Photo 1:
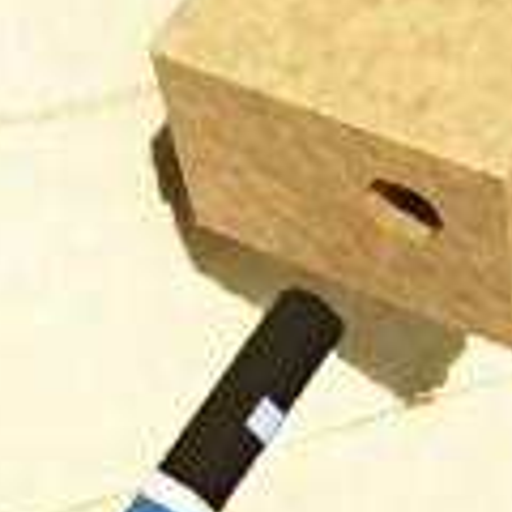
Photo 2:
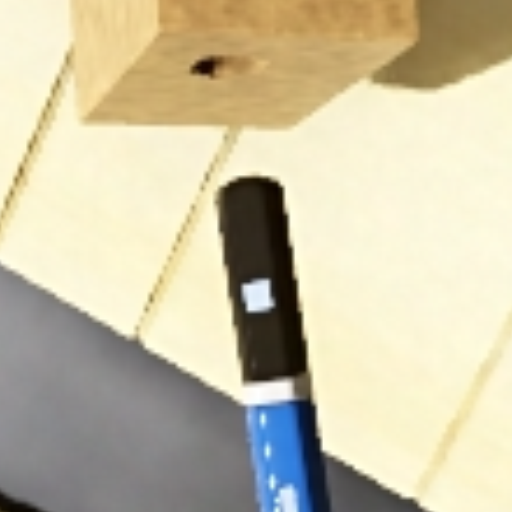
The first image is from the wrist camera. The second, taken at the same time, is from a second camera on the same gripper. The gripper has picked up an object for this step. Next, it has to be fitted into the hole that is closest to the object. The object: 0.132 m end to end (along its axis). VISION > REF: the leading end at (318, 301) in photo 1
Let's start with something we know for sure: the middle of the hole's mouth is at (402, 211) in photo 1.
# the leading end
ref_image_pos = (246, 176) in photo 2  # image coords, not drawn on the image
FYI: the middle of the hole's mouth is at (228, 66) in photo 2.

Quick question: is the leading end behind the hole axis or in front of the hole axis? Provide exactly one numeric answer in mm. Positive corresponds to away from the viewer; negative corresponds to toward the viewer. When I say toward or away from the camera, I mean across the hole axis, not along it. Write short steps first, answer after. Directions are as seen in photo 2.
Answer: Photo 2: leading end at (246, 176), hole at (228, 66)
Photo 1: leading end at (318, 301), hole at (402, 211)
Let g be the gap along the axis, d the offset away from photo 2's camera, and s the offset to the right in photo 2
s ≈ 1.2 mm
In photo 2 it looks 12.1 mm out along the axis: 0.96 g + 0.27 d = 12.1
In photo 1 it looks -1.8 mm across the axis (right is positive): -0.73 d + 0.68 s = -1.8
Solving: g = 11.6 mm, d = 3.6 mm
Answer: 3.6
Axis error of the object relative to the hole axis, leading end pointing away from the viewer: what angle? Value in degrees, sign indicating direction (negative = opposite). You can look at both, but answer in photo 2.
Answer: -5
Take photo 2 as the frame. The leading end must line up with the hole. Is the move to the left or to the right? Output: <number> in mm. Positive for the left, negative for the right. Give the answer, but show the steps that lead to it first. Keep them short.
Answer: Leading end at (246, 176), hole at (228, 66)
Gap along the axis ≈ 11.6 mm
Pushed straight in, it lands at (239, 74)
Its miss has a component of 10.8 px to the right
Scale that way ≈ 8.98 px/mm
Offset = 10.8 / 8.98 = 1.2 mm
Answer: 1.2
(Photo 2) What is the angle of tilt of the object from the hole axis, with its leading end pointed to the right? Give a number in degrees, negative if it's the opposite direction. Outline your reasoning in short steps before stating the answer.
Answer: Leading end at (246, 176)
30 mm back along its center line: (285, 439)
If it were straight, that would be at (262, 442)
The difference has a component of 23.2 px to the right
At about 8.86 px/mm, that's 23.2 / 8.86 = 2.6 mm
Its back end leans asin(2.6 / 30) = 5° that way, so its leading end points to the left
Answer: -5
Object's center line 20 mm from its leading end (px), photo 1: (201, 469)
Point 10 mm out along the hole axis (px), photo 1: (351, 287)
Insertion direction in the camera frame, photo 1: [0.54, -0.73, 0.43]
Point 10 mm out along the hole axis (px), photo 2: (234, 156)
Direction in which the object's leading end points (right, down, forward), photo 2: [-0.15, -0.99, -0.07]
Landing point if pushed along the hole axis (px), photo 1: (377, 215)
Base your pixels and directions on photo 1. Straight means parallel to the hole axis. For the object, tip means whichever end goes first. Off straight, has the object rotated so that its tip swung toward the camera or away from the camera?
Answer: Toward the camera
